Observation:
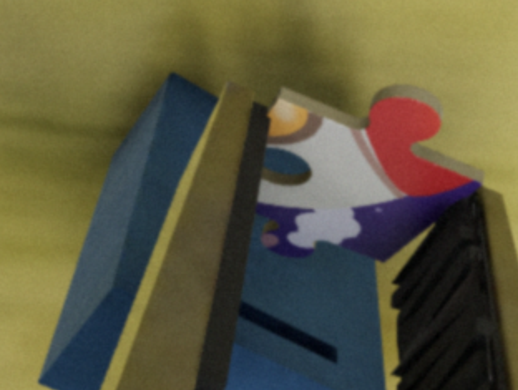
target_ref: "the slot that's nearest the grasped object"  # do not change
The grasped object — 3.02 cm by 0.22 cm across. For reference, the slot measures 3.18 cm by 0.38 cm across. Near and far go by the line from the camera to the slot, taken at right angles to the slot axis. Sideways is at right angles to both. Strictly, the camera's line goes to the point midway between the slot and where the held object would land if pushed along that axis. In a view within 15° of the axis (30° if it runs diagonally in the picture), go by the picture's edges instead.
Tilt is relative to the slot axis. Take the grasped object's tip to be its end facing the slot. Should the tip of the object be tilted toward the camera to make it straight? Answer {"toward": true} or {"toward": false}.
{"toward": true}
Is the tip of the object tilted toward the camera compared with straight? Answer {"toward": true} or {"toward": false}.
{"toward": false}
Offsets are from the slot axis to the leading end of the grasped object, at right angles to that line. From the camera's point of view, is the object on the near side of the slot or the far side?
The far side.
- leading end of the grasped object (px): x=279, y=248
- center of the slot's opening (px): x=264, y=320
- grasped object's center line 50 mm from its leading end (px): x=418, y=100
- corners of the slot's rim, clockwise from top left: x=187, y=274, x=336, y=348, x=337, y=364, x=185, y=289
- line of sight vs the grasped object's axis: 29.8°
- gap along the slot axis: 12.8 mm
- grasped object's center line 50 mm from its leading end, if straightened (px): x=476, y=32
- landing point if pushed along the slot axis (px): x=239, y=293
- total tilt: 26.2°
